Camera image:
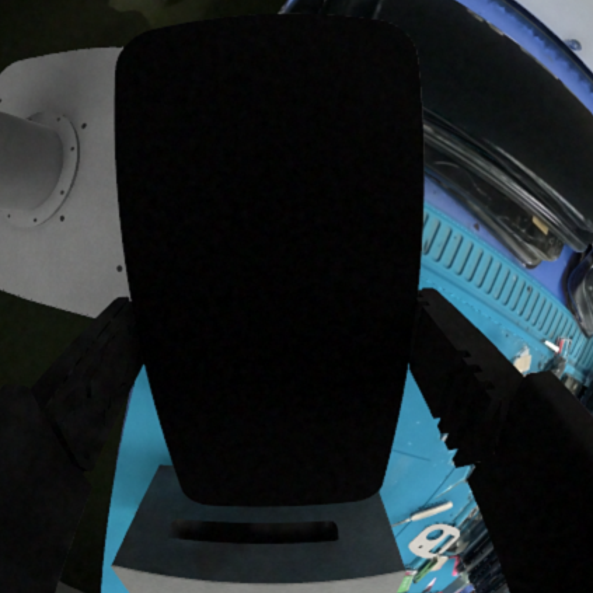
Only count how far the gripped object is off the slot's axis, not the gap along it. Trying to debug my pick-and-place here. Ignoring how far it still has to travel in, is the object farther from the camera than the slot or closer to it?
Closer

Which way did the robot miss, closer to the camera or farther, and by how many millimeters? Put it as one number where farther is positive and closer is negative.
-8.4 mm

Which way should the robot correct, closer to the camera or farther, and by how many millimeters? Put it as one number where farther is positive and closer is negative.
+8.4 mm

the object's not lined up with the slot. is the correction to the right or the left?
to the left

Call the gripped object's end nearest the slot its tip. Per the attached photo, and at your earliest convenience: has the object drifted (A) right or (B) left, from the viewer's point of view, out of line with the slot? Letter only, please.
A

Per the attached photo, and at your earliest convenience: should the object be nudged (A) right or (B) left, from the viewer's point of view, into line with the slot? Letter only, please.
B

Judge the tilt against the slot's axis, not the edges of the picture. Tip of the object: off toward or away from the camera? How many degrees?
Away, 7°

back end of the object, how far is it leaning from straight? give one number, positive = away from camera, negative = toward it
-7°
